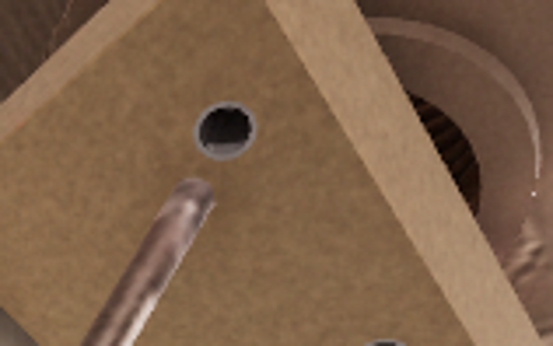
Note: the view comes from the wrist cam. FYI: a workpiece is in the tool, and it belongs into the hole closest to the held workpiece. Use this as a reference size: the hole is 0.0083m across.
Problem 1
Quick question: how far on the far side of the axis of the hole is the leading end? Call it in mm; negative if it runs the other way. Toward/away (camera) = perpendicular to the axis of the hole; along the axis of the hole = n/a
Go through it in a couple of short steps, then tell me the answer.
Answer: Leading end at [193, 196], hole at [224, 131]
Gap along the axis ≈ 20.0 mm
Pushed straight in, it lands at [229, 109]
Its miss has a component of 22.8 px toward the camera
Scale that way ≈ 6.29 px/mm
Offset = 22.8 / 6.29 = 3.6 mm
Answer: -3.6

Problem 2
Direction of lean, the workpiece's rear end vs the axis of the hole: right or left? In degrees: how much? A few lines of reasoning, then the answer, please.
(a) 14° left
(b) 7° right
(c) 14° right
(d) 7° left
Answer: Leading end at [193, 196]
20 mm back along its center line: [136, 292]
If it were straight, that would be at [153, 292]
The difference has a component of 16.2 px left
At about 6.76 px/mm, that's 16.2 / 6.76 = 2.4 mm
Its rear end leans asin(2.4 / 20) = 7° that way, so its leading end points right
Answer: d

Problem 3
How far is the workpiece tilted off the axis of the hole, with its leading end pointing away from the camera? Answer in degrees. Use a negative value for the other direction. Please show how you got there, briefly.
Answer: If it were straight, the workpiece would be seen about 39° from end-on
It's seen about 43° from end-on
Its rear end leans 43 - 39 = 4° away from the camera, so its leading end points toward the camera
Answer: -4

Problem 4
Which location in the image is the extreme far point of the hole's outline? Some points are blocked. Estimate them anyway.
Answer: [215, 154]

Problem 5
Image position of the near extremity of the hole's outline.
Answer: [234, 107]

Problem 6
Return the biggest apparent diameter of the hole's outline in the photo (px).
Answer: 54 px

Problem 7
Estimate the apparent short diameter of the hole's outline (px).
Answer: 46 px

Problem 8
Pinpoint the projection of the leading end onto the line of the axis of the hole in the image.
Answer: [189, 217]
